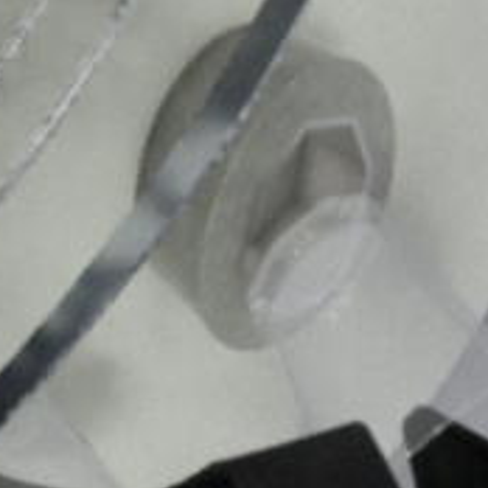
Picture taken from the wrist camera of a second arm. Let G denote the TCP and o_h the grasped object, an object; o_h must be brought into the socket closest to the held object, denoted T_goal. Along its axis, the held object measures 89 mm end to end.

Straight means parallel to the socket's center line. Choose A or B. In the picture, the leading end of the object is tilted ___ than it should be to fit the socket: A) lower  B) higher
B
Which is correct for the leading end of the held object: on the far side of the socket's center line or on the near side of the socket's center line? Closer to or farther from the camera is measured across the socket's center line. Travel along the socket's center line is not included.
near side
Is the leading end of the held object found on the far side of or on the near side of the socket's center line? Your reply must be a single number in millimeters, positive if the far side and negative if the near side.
-9.2
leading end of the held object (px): [311, 262]
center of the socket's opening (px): [310, 217]
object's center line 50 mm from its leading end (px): [380, 370]
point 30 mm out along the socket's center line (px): [360, 258]
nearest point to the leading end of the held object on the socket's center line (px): [338, 239]
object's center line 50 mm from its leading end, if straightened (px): [398, 344]
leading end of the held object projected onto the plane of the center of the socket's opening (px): [284, 238]
